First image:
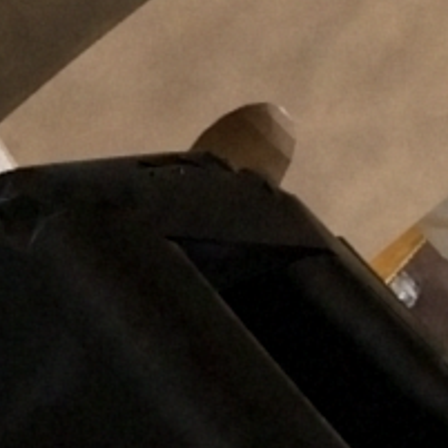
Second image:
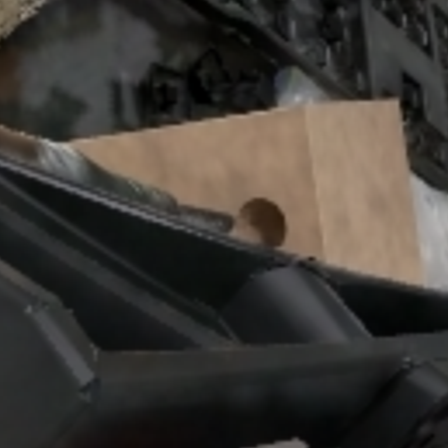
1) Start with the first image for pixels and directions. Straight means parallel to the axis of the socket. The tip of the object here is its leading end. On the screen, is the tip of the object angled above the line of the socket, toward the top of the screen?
Yes

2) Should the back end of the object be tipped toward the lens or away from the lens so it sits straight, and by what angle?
Toward the lens, 10°

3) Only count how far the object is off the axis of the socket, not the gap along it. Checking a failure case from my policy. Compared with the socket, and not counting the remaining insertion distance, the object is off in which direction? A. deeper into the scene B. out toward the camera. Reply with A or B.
A
